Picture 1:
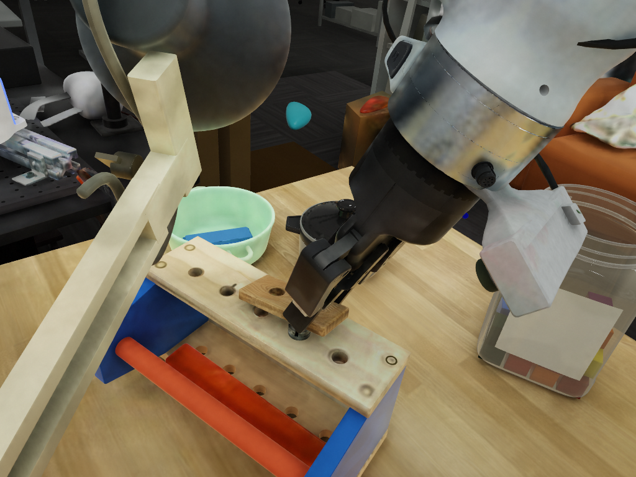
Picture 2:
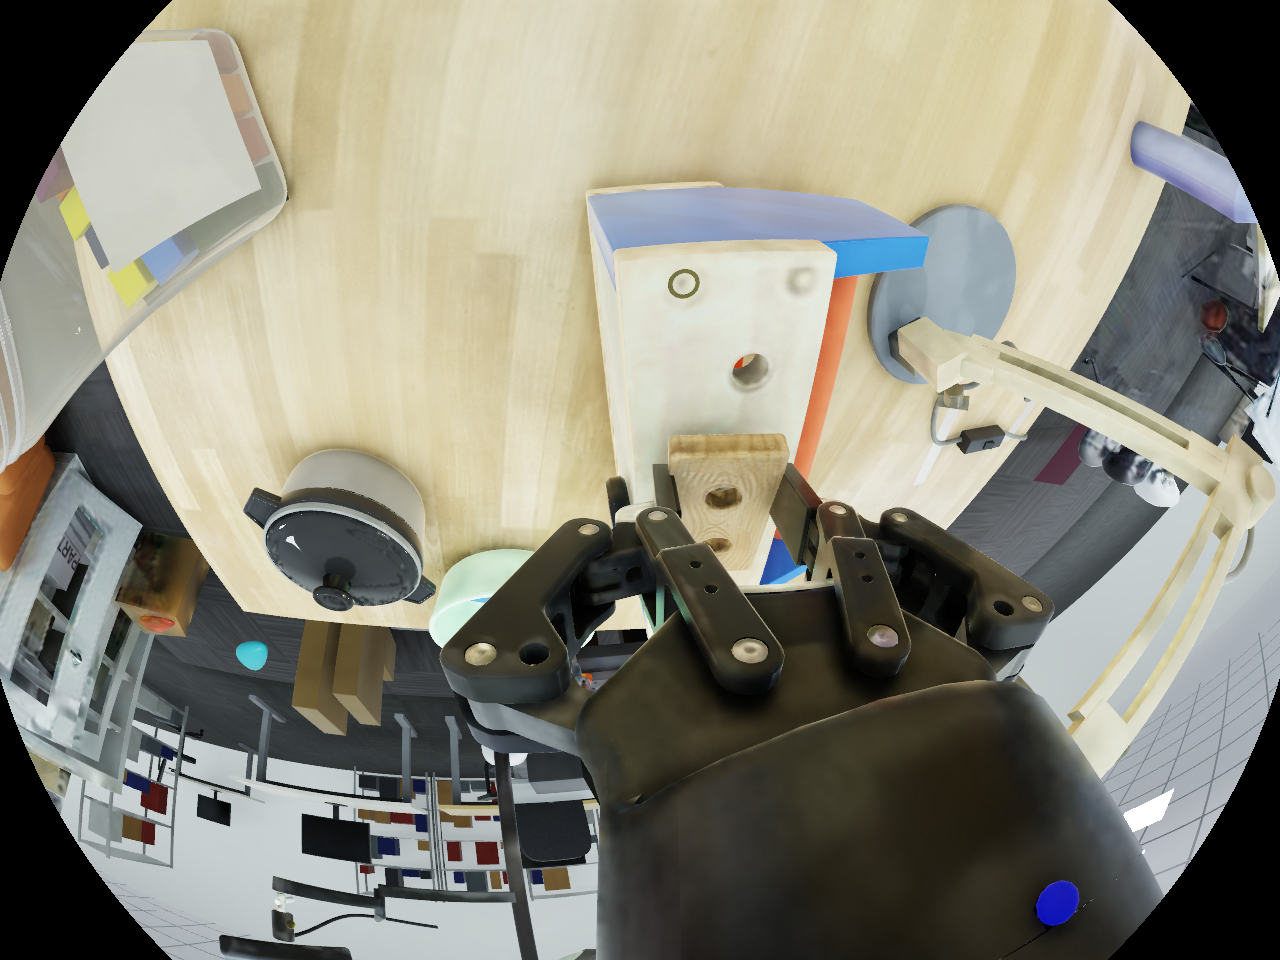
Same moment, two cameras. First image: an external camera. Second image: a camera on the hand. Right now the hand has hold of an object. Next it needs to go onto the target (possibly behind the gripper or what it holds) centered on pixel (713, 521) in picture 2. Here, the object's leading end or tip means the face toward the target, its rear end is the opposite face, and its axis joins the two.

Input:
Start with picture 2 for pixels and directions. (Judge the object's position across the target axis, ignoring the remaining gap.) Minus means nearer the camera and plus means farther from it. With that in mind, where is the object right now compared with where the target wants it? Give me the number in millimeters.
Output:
-23.5 mm

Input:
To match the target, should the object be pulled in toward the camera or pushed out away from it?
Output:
Pushed out

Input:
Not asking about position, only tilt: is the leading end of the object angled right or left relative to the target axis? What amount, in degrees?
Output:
right, 12°

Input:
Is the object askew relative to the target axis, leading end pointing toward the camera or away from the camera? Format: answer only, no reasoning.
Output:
toward
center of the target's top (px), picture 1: (268, 306)
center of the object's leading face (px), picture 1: (292, 307)
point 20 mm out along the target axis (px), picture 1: (269, 289)
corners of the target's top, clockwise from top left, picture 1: (142, 266), (197, 235), (412, 351), (370, 409)
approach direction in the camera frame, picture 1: [-0.09, 0.82, 0.57]
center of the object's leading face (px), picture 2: (716, 506)
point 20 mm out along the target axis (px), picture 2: (726, 556)
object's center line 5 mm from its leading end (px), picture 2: (717, 516)
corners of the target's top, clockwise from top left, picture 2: (616, 260), (839, 251), (747, 621), (648, 642)
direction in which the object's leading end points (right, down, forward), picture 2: [-0.01, -0.80, 0.60]
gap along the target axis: 10.0 mm
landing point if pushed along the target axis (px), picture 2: (710, 488)
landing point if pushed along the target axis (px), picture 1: (291, 316)
